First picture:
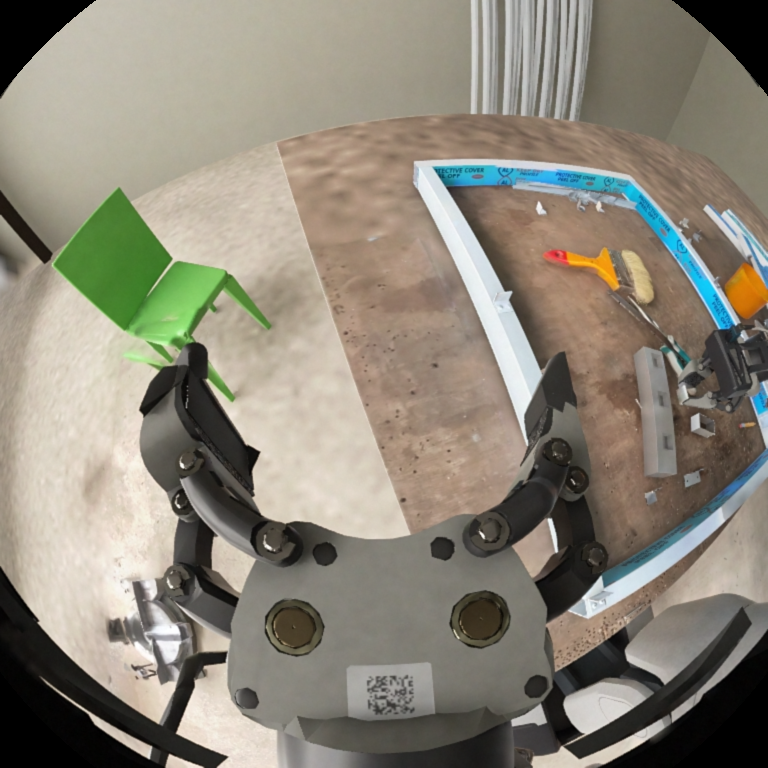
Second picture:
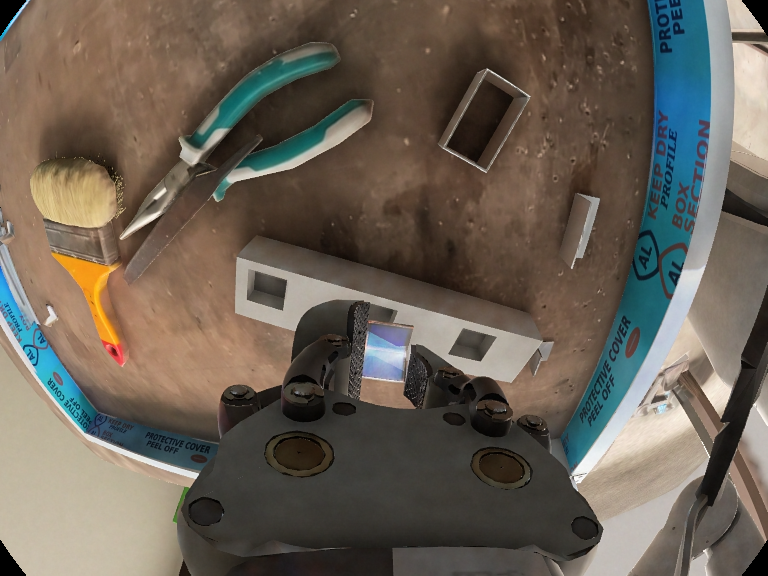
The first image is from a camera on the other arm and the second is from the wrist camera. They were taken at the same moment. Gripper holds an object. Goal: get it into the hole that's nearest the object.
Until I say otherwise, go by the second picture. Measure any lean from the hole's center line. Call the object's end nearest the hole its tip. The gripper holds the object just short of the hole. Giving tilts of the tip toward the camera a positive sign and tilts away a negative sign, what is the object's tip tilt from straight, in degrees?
+4°

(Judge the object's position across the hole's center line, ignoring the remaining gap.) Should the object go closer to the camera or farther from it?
Farther

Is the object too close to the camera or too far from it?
Too close

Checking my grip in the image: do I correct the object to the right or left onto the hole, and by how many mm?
Left, 9.0 mm

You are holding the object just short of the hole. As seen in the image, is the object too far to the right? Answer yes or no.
Yes

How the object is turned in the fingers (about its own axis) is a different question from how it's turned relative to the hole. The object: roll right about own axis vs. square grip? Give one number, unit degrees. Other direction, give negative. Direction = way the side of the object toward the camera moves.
2

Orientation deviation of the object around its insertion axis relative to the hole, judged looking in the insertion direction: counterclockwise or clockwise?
counterclockwise

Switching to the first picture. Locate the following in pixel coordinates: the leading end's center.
(682, 397)

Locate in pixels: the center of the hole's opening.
(663, 399)

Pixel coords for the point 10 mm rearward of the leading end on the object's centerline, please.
(686, 394)

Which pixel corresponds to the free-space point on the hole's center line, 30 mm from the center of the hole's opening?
(676, 391)

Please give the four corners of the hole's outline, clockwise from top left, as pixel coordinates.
(657, 390), (667, 392), (669, 407), (659, 405)

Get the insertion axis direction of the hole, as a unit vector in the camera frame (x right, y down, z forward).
[0.02, 0.40, 0.92]

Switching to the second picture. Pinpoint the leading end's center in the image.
(387, 337)

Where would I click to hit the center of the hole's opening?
(372, 320)

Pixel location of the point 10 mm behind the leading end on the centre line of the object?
(386, 352)

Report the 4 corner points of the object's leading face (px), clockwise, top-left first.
(368, 319), (413, 325), (405, 353), (364, 347)

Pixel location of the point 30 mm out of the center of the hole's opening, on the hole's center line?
(367, 356)

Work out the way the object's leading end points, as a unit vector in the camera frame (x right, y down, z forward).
[0.06, -0.58, 0.81]

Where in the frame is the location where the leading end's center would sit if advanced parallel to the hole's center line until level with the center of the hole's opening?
(389, 303)

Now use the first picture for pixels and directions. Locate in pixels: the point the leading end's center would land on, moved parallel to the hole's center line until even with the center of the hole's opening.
(670, 404)

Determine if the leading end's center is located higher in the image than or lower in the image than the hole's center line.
Lower

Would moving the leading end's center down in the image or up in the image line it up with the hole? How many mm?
11.9 mm up
